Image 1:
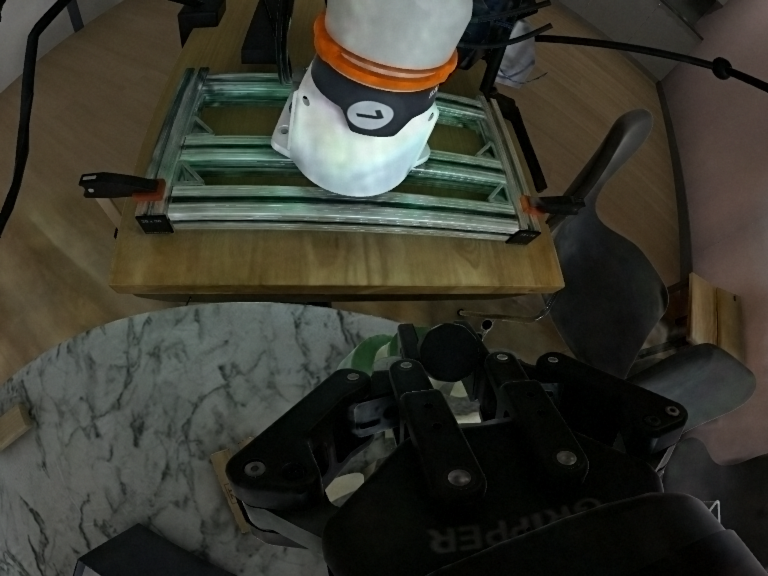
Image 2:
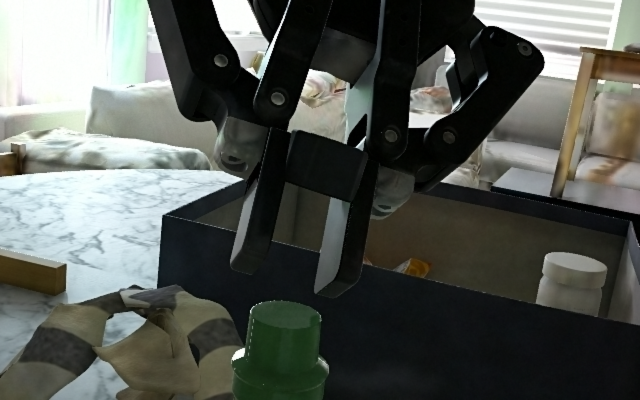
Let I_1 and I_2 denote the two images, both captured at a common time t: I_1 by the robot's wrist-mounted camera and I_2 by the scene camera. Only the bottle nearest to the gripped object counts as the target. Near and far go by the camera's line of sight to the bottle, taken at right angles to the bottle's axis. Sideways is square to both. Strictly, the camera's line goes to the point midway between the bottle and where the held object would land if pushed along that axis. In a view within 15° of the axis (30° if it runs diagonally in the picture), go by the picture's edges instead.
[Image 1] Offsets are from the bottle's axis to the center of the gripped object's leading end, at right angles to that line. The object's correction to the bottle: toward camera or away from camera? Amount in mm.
Away from camera, 8.7 mm.
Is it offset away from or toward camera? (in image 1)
Toward
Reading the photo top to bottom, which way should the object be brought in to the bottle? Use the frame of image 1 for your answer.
Toward the top
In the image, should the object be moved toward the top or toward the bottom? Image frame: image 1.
Top
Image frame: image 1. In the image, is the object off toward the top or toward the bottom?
Bottom
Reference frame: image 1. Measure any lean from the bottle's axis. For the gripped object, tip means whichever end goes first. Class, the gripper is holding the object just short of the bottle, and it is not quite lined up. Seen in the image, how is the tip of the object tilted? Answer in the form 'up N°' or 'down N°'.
up 4°
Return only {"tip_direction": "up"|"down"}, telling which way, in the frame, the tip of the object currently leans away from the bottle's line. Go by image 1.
{"tip_direction": "up"}
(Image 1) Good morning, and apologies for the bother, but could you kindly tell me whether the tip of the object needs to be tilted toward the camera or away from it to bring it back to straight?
Toward
